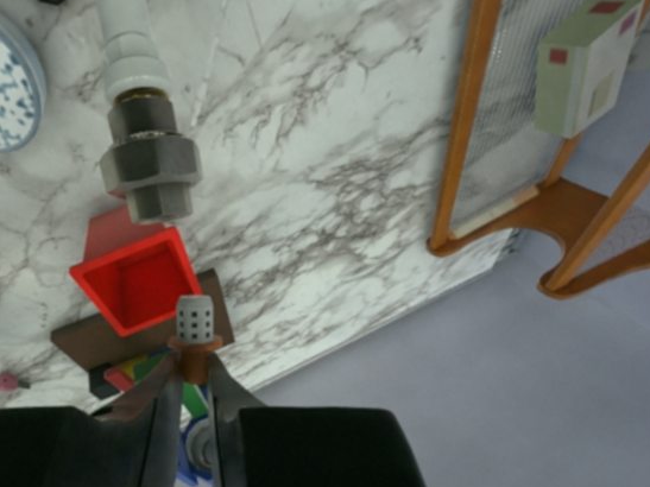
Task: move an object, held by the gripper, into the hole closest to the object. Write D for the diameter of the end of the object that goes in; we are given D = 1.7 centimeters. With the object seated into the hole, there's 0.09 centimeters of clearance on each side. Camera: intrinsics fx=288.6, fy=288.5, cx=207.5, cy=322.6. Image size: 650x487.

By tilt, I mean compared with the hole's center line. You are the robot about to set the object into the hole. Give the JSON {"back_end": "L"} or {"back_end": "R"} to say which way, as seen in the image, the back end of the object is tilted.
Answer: {"back_end": "L"}
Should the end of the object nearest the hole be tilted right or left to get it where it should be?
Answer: left
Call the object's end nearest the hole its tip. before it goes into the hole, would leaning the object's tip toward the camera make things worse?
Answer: no
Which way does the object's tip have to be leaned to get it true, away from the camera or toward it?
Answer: Toward
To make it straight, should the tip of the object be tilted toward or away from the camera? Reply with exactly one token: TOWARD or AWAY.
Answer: TOWARD
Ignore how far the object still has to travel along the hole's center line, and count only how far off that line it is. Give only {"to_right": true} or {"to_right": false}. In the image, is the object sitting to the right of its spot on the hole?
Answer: {"to_right": true}
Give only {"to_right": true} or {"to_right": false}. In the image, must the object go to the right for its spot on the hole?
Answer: {"to_right": false}
